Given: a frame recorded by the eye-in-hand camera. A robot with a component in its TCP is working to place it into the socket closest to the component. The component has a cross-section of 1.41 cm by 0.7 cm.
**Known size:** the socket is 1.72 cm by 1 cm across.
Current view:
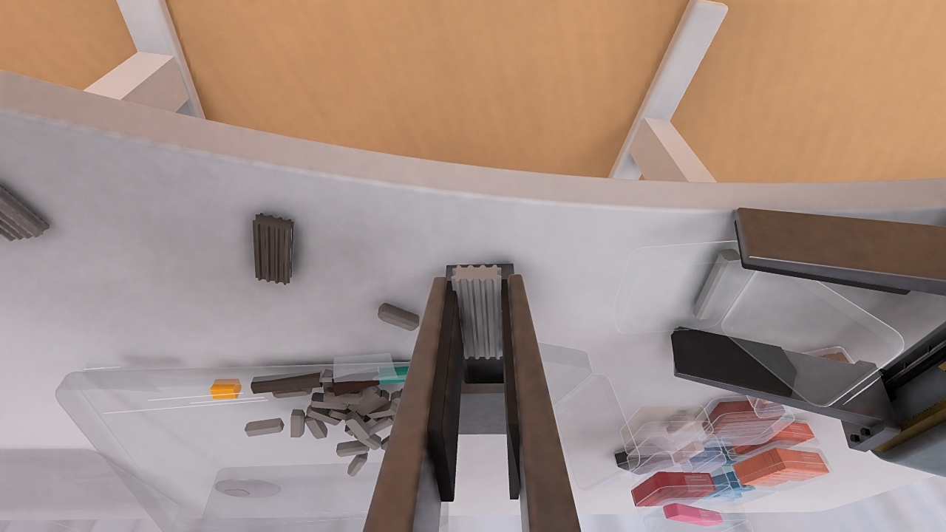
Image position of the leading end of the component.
[482, 350]

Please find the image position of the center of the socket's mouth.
[485, 371]

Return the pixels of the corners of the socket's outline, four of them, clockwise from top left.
[462, 359], [507, 358], [509, 383], [461, 383]

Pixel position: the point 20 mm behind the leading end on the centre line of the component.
[479, 311]

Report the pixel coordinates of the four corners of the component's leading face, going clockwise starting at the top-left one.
[462, 342], [502, 343], [502, 359], [461, 359]

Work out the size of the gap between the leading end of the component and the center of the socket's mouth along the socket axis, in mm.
14

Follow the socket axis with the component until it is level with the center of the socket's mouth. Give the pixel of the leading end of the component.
[483, 371]

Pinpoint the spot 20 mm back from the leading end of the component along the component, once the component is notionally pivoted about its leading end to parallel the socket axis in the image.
[480, 316]

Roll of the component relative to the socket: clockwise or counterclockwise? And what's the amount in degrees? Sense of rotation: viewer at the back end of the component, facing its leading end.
2 deg clockwise

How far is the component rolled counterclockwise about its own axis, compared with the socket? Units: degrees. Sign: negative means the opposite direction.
-2

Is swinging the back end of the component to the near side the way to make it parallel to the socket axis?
yes

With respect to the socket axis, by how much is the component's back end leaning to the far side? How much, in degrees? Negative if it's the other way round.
6

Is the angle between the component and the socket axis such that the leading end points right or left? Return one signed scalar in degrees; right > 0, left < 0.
0
